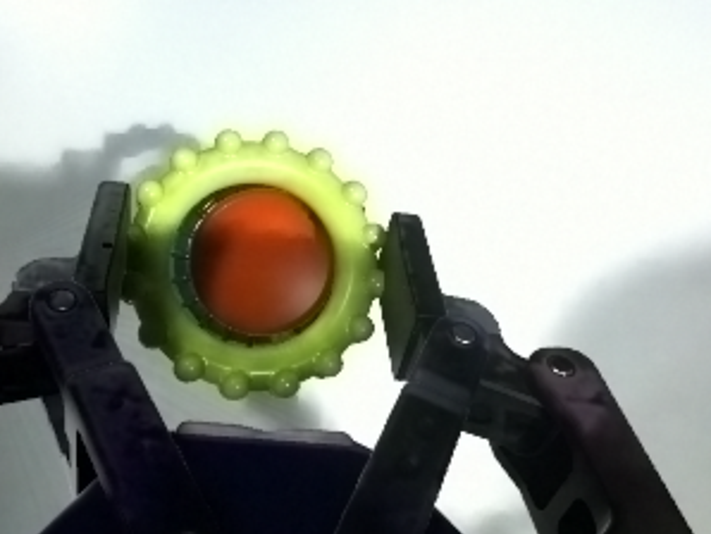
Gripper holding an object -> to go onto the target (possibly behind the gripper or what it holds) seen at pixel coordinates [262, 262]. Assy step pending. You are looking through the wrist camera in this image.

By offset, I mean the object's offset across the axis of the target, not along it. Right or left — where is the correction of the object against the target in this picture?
Right
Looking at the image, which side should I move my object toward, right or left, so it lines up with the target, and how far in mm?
Right, 3.1 mm
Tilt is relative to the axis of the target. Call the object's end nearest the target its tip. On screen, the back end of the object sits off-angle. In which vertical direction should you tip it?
Down
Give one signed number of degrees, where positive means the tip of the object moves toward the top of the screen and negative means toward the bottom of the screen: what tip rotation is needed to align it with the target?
8
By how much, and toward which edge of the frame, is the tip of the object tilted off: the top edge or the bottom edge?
8° toward the bottom edge
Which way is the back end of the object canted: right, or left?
It's canted right.
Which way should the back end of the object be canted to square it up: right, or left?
It should be canted left.
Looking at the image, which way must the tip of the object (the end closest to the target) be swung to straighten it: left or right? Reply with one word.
right
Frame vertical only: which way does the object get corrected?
Toward the top
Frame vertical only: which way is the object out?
Toward the bottom
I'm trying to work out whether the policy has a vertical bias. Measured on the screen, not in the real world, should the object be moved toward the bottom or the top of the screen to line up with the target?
Top
